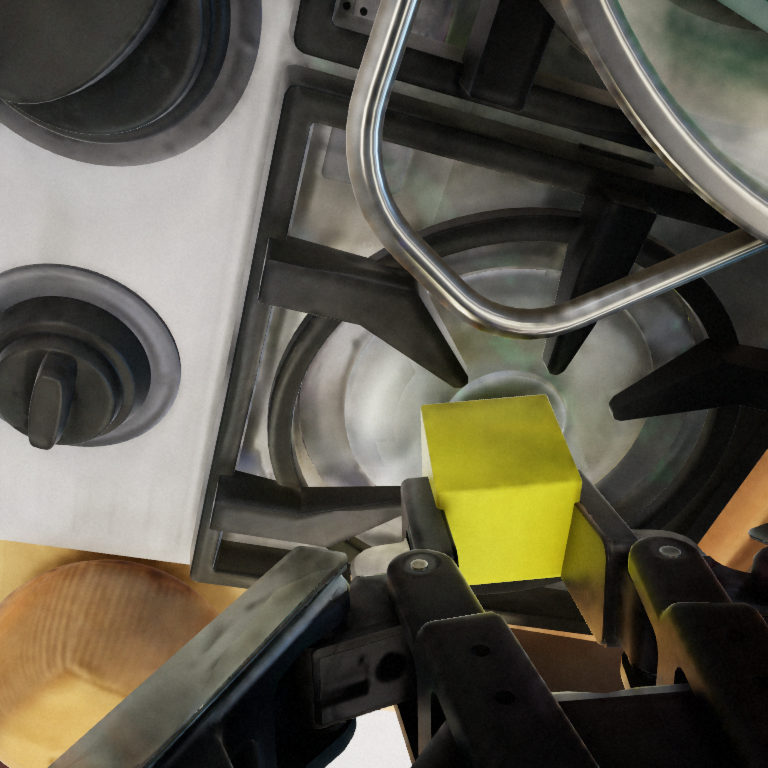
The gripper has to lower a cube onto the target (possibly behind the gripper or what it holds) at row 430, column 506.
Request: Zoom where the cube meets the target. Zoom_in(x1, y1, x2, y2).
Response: zoom_in(390, 330, 690, 630)
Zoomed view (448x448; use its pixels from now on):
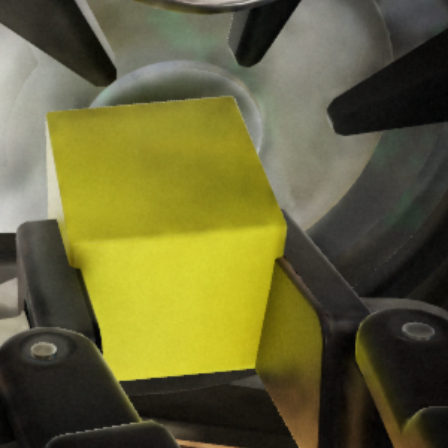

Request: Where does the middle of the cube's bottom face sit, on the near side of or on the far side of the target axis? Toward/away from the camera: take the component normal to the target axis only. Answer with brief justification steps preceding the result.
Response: Leading end at [137, 173], target at [173, 150]
Gap along the axis ≈ 5.4 mm
Pushed straight on, it lands at [131, 152]
Its miss has a component of 10.0 px to the near side
Scale that way ≈ 4.66 px/mm
Offset = 10.0 / 4.66 = 2.1 mm
So: near side

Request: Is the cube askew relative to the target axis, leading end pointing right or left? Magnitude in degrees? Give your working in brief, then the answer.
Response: Leading end at [137, 173]
20 mm back along its center line: [161, 263]
If it were straight, that would be at [161, 260]
The difference has a component of 0.9 px left
At about 6.88 px/mm, that's 0.9 / 6.88 = 0.1 mm
Its tail end leans asin(0.1 / 20) = 0° that way
So: 0 degrees

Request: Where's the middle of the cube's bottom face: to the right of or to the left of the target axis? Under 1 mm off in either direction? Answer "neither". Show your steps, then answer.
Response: Leading end at [137, 173], target at [173, 150]
Gap along the axis ≈ 5.4 mm
Pushed straight on, it lands at [131, 152]
Its miss has a component of 40.8 px left
Scale that way ≈ 6.11 px/mm
Offset = 40.8 / 6.11 = 6.7 mm
So: left

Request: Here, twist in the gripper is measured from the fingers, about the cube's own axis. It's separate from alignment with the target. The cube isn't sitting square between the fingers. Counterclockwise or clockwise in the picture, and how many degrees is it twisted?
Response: Counterclockwise, 3°

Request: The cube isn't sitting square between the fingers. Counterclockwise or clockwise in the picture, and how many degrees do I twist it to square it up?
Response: Clockwise, 3°

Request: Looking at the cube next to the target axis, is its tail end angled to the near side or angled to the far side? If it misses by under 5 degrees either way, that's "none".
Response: none

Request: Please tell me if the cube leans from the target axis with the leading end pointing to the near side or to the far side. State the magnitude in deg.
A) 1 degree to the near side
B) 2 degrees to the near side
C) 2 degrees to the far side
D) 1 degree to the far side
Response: B

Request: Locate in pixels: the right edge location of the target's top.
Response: [261, 124]

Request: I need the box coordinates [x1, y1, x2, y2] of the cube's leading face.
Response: [44, 93, 234, 246]

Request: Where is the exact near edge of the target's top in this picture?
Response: [153, 81]

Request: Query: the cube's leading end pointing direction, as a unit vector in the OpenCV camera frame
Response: [-0.07, -0.59, 0.80]
